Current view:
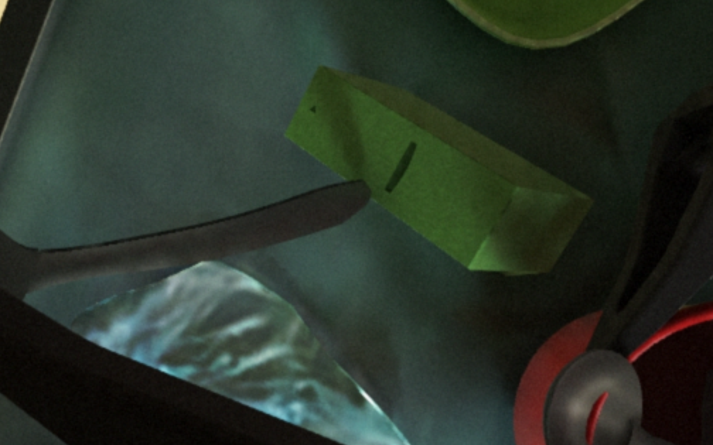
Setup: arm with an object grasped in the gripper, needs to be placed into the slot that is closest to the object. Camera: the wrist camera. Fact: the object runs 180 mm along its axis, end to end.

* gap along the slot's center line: 0.0033 m
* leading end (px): (366, 199)
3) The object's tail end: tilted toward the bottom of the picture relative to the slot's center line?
yes
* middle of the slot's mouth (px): (401, 168)
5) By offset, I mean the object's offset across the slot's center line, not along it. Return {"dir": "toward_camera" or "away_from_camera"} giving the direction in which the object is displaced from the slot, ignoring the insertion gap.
{"dir": "away_from_camera"}
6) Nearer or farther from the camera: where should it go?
nearer
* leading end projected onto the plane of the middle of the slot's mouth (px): (373, 200)
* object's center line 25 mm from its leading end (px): (325, 208)
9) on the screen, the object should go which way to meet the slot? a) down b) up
b
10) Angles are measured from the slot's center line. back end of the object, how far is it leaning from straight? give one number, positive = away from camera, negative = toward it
-11°
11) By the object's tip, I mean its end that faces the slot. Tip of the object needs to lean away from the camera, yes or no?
No
